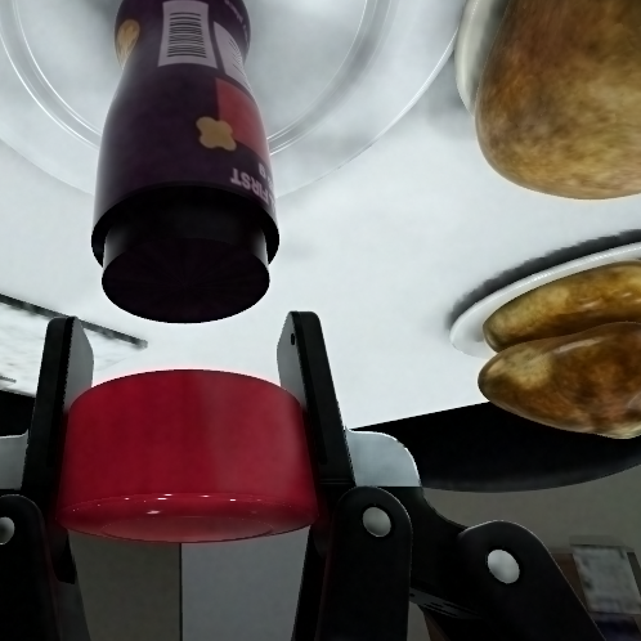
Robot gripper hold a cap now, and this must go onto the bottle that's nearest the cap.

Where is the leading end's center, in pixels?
[184, 418]
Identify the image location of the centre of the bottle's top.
[185, 287]
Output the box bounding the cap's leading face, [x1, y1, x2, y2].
[69, 368, 300, 451]
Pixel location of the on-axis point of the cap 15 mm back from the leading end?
[186, 490]
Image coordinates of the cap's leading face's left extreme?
[71, 419]
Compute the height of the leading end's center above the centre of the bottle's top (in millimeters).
33.0
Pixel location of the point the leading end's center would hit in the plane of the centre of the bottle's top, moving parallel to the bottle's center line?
[183, 287]
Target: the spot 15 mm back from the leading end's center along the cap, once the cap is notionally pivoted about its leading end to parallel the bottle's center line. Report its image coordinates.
[185, 492]
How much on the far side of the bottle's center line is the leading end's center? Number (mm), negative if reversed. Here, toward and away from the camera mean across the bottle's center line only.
0.3
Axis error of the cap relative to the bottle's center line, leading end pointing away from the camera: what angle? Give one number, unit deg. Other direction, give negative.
5
